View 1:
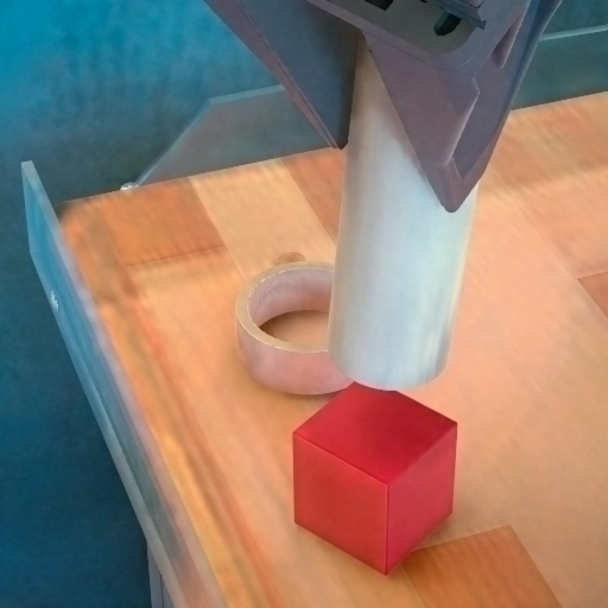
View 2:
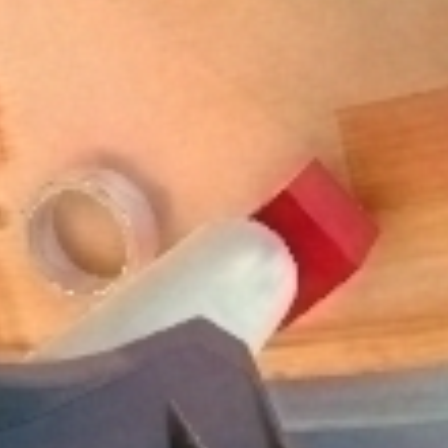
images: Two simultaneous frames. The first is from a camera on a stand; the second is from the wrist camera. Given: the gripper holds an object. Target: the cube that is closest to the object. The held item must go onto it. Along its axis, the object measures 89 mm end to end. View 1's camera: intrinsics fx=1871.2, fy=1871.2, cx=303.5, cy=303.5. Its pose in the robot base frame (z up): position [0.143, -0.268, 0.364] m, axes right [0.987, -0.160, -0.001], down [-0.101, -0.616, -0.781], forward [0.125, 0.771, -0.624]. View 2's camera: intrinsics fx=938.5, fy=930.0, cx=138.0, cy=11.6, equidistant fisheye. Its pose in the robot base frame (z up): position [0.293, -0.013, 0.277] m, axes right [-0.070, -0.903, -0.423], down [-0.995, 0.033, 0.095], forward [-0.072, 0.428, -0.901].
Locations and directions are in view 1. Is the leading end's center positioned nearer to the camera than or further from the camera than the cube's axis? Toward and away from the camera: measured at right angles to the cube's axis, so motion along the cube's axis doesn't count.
further

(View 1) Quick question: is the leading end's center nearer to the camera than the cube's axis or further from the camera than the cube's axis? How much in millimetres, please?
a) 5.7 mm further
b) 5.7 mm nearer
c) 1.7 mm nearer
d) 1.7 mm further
a

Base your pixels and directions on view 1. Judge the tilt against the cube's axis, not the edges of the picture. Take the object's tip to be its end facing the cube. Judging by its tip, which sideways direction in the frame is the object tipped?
Left

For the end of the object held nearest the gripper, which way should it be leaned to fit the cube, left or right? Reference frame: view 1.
left

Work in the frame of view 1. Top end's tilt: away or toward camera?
toward

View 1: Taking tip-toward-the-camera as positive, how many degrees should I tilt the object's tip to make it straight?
3 degrees
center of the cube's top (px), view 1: [375, 426]
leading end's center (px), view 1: [387, 349]
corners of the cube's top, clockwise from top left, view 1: [290, 431], [363, 371], [459, 421], [388, 485]
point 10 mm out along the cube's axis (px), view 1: [376, 394]
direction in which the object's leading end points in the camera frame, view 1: [-0.07, 0.75, 0.66]
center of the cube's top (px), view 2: [282, 262]
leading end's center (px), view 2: [236, 275]
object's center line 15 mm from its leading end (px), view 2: [217, 295]
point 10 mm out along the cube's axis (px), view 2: [270, 276]
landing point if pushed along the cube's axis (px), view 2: [262, 249]
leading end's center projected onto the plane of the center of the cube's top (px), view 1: [385, 410]

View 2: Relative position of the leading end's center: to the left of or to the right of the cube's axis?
left
